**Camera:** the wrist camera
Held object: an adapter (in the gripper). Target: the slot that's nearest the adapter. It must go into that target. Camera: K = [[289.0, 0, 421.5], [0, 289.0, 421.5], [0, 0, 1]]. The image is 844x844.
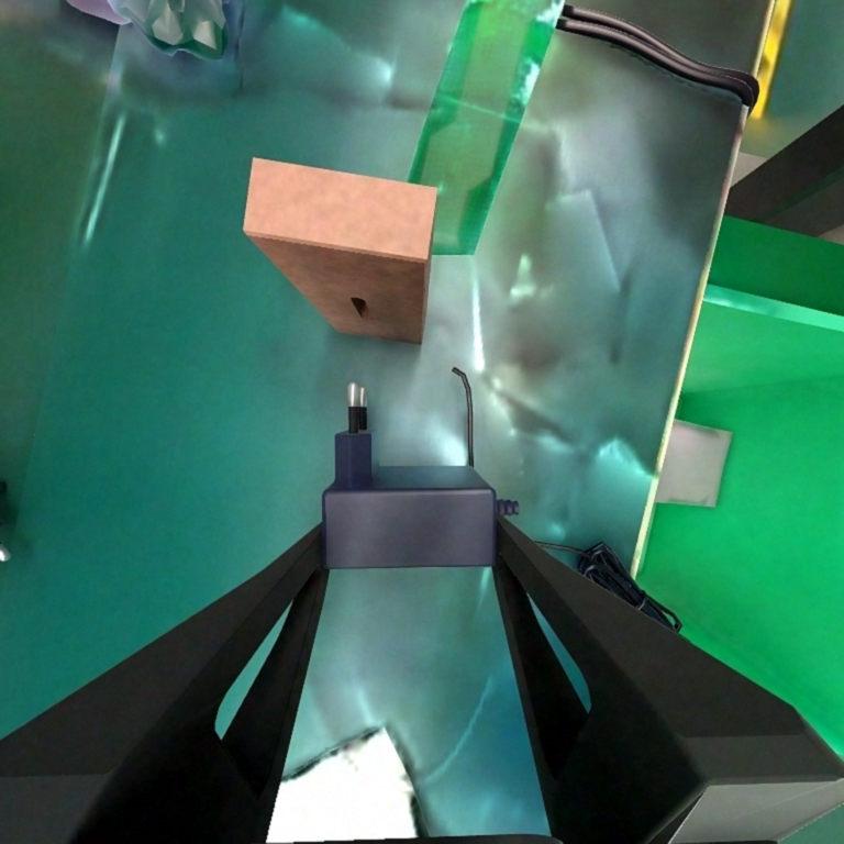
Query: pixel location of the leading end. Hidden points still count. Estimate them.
(358,384)
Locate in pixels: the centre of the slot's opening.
(362,309)
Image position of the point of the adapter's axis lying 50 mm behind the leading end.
(359,506)
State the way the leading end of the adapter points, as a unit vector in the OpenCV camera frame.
[0.00, -1.00, -0.04]
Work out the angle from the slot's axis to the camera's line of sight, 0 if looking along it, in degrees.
72.0°
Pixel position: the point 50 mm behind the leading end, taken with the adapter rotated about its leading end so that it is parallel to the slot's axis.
(340,506)
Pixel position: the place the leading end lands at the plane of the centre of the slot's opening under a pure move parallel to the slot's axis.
(368,309)
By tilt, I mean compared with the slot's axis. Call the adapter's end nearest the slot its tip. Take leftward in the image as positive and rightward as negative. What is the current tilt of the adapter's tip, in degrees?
8.7°
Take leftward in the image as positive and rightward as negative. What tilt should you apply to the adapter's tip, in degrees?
-8.7°
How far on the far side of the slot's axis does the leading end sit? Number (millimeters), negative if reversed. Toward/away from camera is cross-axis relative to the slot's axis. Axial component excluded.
-1.9
